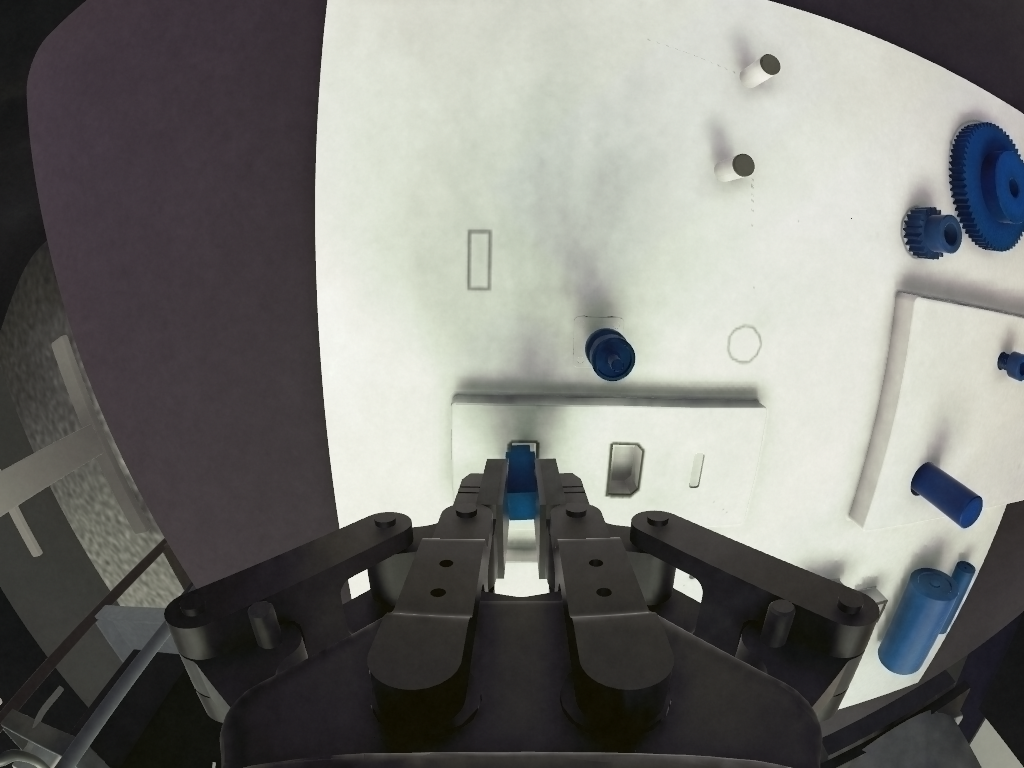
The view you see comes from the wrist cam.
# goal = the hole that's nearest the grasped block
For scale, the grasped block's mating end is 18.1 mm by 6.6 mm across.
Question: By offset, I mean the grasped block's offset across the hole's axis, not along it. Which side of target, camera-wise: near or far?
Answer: Near.

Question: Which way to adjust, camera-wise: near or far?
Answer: Far.

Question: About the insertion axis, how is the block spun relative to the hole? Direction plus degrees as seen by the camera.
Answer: CCW 6°

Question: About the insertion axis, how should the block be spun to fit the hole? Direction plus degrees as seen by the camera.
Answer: CW 6°

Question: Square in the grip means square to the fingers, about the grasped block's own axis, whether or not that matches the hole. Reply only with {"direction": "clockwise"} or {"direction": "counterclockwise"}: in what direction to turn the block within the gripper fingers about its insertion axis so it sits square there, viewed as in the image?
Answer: {"direction": "clockwise"}
